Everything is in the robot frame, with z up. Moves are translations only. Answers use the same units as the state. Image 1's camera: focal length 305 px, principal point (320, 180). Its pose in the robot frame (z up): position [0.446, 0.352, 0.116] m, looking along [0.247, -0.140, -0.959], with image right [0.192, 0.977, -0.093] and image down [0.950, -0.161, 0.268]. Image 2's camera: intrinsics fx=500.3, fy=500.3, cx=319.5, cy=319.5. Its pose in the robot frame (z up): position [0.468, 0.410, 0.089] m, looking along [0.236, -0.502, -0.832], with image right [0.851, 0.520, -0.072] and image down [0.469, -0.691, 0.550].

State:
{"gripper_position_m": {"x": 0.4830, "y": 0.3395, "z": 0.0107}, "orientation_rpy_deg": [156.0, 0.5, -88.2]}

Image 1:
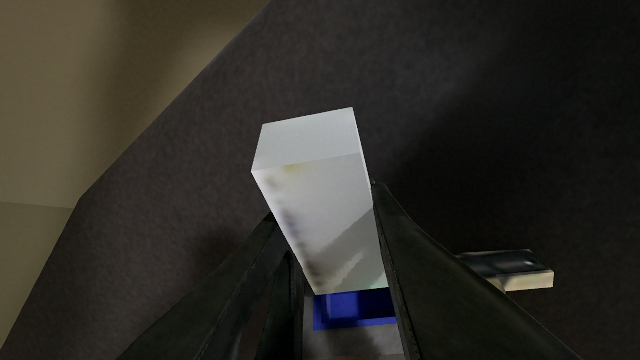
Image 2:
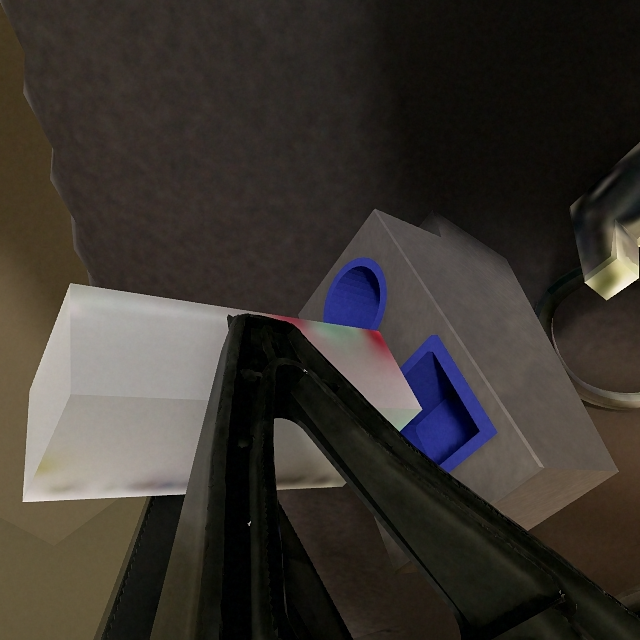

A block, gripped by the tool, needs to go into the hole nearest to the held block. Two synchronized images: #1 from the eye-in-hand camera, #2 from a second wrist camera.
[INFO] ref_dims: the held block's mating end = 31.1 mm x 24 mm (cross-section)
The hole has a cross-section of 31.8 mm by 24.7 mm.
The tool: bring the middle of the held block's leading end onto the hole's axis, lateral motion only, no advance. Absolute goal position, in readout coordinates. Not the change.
{"x": 0.4847, "y": 0.3394, "z": 0.0143}

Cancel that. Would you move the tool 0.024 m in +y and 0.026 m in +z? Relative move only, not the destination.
{"x": 0.0000, "y": 0.0240, "z": 0.0260}
